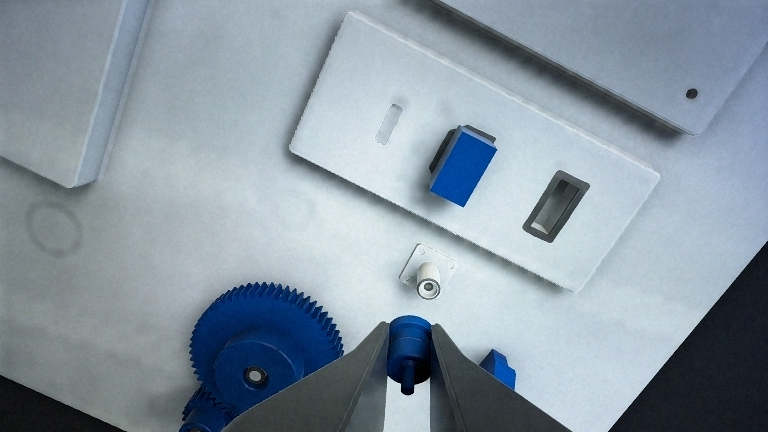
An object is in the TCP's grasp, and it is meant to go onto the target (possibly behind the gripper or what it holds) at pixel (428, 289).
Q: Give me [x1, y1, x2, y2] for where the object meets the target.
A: [320, 220, 500, 400]
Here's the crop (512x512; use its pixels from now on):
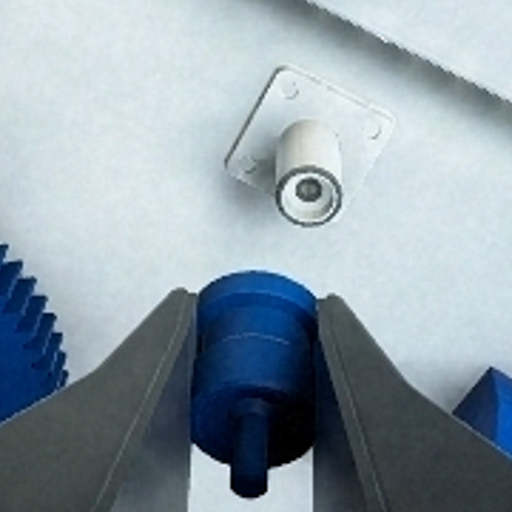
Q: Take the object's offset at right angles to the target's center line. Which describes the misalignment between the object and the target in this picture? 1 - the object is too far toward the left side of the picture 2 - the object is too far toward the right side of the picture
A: 1
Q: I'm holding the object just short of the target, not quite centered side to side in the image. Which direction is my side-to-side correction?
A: Rightward.
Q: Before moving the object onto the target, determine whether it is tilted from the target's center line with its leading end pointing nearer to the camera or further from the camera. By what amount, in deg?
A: 15° nearer
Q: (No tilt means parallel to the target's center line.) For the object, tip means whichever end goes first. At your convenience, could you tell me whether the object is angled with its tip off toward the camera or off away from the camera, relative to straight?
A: Toward
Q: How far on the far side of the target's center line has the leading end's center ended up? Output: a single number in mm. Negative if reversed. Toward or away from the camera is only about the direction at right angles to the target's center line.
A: 3
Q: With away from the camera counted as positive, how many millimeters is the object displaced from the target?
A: 3 mm
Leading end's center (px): [257, 316]
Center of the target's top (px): [309, 198]
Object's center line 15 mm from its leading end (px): [251, 428]
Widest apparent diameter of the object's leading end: 135 px
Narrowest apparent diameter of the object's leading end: 95 px
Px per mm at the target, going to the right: 8.0
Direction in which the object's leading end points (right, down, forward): [0.08, -0.54, 0.84]
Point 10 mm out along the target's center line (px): [309, 236]
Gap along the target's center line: 24 mm
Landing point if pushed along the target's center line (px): [263, 215]
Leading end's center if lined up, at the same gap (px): [310, 297]
